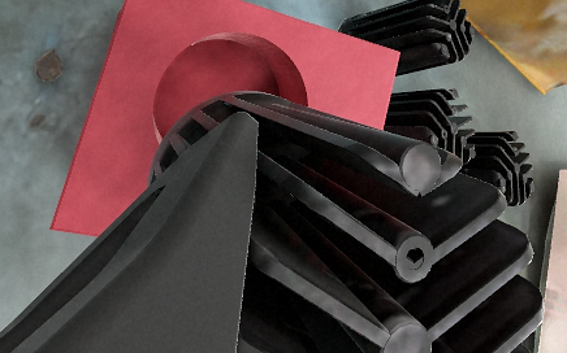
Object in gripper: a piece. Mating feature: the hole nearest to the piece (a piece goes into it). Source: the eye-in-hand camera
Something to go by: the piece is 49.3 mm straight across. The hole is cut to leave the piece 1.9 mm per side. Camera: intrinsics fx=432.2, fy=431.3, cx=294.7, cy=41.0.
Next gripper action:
Shift the piece 3.1 mm right and 16.8 mm toward the top of the picture. Then slide it straight in.

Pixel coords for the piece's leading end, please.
[243, 182]

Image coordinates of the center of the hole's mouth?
[234, 109]

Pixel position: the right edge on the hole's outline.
[308, 107]

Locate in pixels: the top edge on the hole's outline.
[235, 31]

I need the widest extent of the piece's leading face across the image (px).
193 px

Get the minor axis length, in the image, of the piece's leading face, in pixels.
174 px

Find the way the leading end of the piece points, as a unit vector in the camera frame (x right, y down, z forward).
[-0.34, 0.07, 0.94]

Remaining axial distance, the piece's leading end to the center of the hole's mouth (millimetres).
Can't tell exactly from nearly end-on: about 26 to 42 mm. A side view would help.

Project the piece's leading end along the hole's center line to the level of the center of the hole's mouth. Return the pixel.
[225, 160]
